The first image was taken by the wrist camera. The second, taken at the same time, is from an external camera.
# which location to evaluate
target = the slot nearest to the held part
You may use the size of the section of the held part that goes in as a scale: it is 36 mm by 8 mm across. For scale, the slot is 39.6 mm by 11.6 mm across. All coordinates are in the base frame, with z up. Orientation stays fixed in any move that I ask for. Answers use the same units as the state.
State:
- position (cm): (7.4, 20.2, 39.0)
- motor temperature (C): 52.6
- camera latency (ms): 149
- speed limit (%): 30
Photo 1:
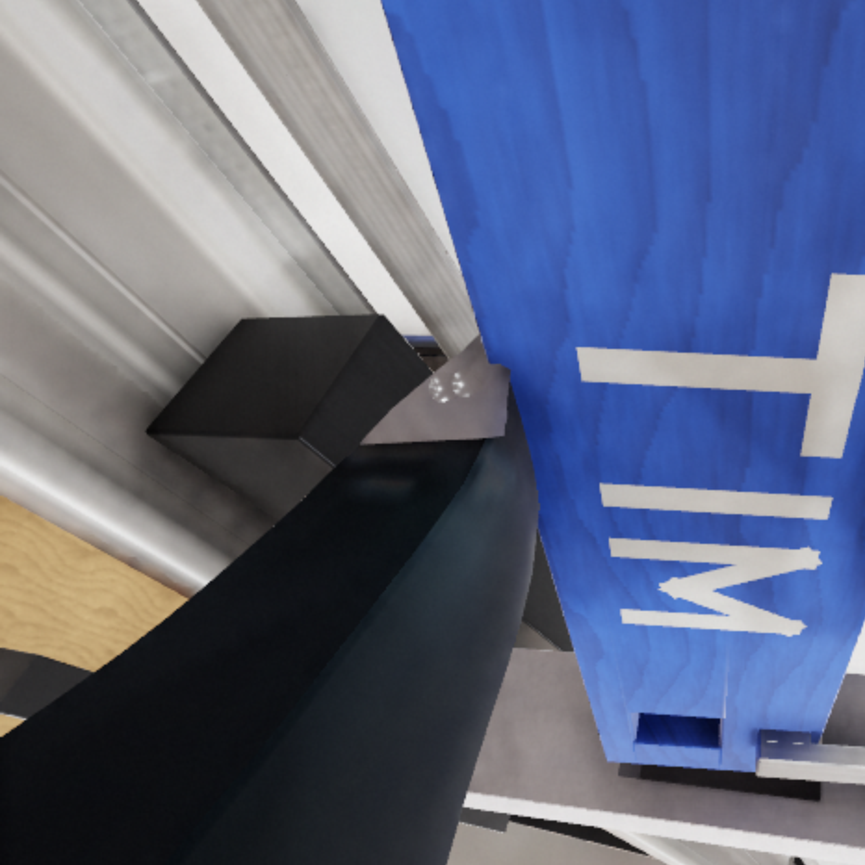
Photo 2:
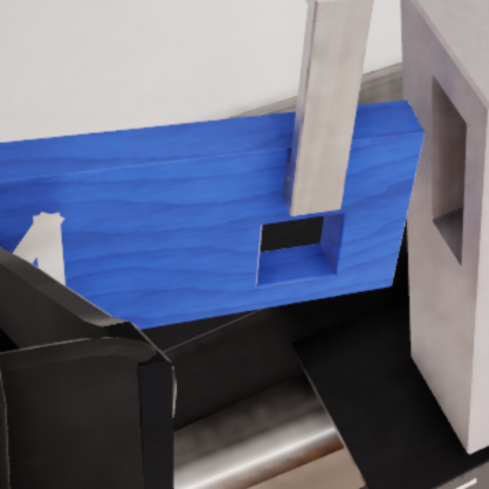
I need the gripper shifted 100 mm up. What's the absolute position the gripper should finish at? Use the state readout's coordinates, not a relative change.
(7.4, 20.2, 49.0)
